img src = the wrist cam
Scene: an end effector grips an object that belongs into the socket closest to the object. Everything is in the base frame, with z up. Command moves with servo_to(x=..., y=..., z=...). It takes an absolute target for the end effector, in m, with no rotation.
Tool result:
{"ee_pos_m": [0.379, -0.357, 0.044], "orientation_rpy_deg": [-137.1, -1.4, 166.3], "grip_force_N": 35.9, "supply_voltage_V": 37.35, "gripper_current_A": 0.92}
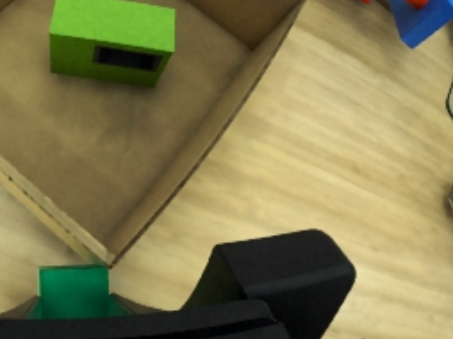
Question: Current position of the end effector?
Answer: [0.379, -0.357, 0.044]
